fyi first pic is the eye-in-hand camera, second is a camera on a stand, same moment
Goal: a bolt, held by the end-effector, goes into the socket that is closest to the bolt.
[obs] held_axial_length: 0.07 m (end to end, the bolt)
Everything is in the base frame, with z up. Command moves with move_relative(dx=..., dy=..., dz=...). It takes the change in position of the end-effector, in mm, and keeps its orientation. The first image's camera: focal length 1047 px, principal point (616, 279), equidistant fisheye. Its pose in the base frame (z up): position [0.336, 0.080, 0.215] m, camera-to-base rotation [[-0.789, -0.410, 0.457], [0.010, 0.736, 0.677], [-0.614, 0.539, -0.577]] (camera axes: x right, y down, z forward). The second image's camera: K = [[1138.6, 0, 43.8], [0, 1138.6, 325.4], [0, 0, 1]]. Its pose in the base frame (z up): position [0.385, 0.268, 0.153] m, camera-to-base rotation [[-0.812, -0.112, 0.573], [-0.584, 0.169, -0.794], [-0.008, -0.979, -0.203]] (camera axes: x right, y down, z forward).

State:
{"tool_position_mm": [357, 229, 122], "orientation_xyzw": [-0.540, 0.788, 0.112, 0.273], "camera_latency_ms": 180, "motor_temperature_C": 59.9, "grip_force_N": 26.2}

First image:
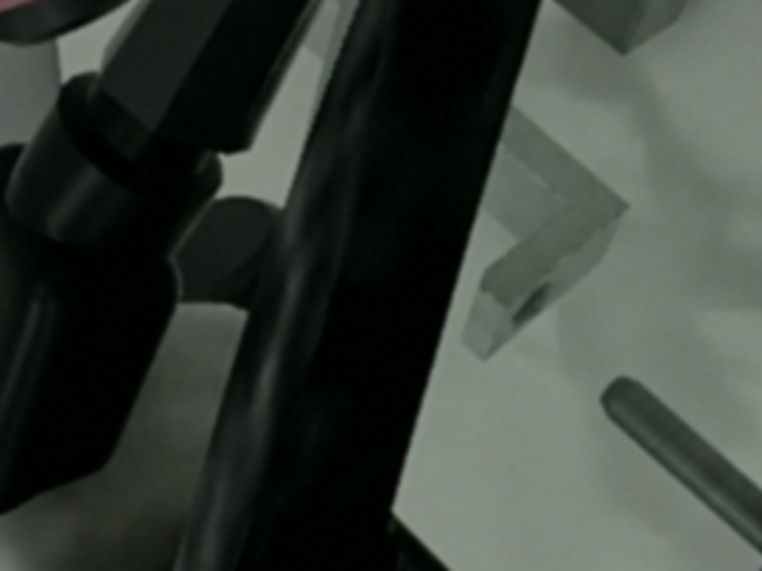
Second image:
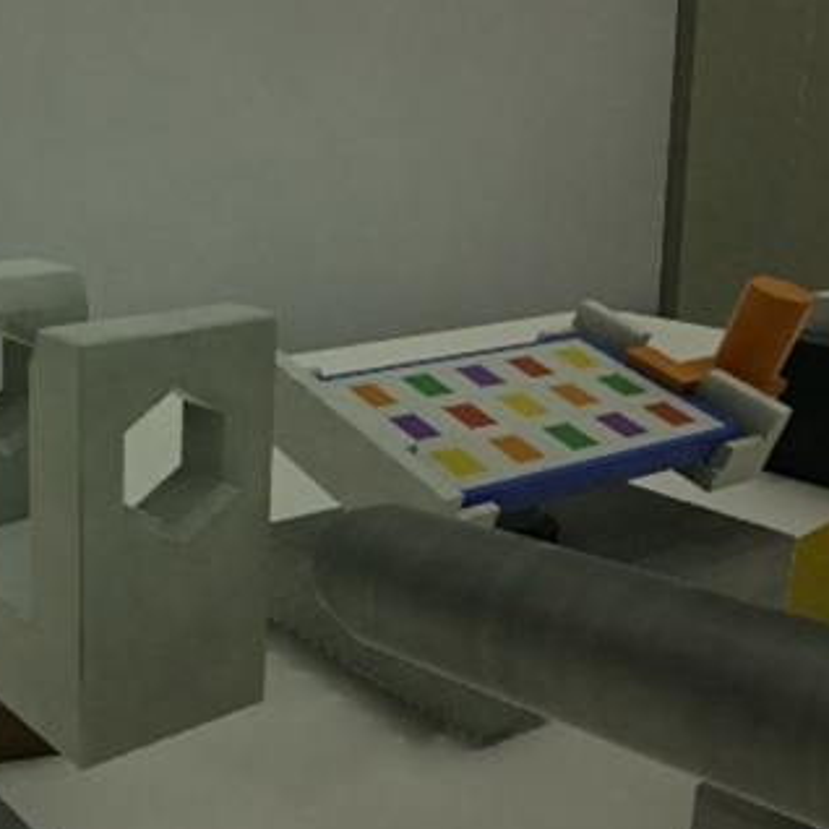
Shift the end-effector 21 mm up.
move_relative(dx=0, dy=0, dz=21)
